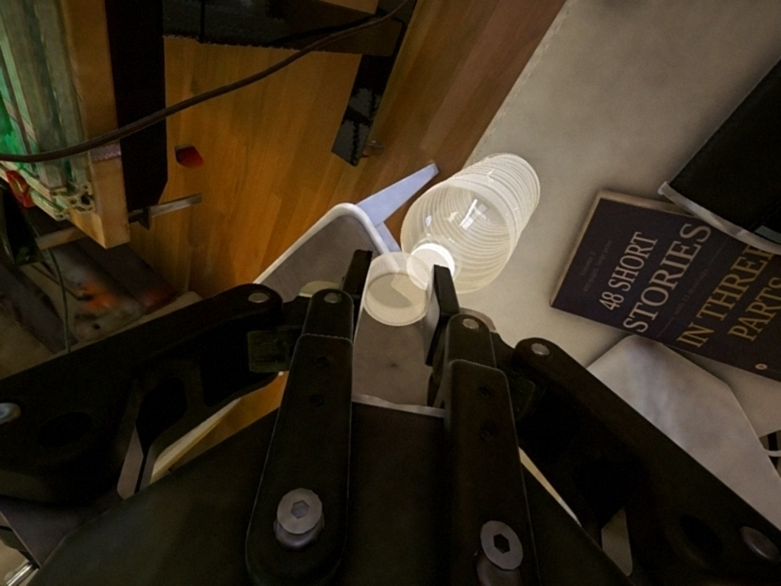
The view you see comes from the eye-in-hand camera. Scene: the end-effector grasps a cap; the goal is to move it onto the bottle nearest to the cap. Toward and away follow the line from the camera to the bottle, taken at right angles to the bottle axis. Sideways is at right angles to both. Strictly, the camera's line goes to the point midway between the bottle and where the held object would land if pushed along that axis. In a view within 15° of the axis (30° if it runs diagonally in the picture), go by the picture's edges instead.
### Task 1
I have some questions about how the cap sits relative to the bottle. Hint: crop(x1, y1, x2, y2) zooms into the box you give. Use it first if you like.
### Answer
crop(340, 180, 500, 340)
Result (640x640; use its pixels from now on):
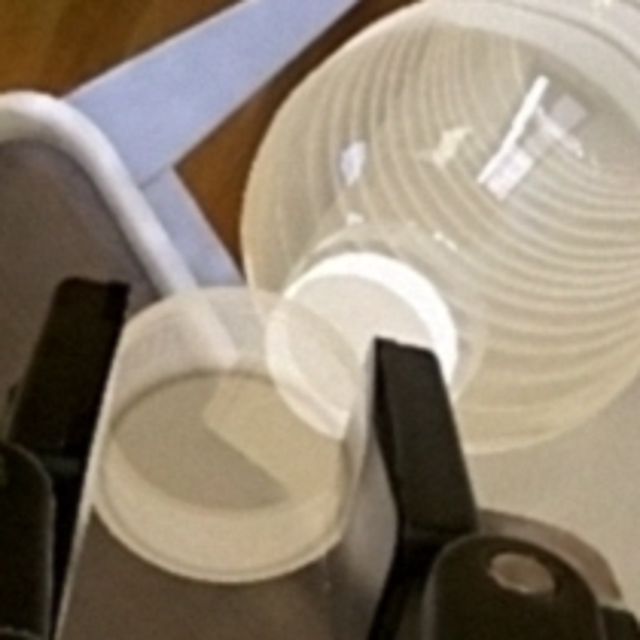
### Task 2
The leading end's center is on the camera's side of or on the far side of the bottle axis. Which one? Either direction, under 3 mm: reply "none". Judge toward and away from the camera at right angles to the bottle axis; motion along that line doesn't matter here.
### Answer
Camera's side
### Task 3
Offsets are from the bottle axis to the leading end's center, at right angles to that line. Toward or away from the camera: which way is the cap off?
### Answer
Toward the camera
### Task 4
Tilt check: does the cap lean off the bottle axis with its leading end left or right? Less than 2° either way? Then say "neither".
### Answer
Left
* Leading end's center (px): (230, 409)
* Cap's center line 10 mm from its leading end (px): (225, 469)
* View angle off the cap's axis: 33.7°
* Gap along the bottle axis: 28 mm
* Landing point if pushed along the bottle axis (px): (334, 307)
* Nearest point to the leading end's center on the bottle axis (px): (250, 470)
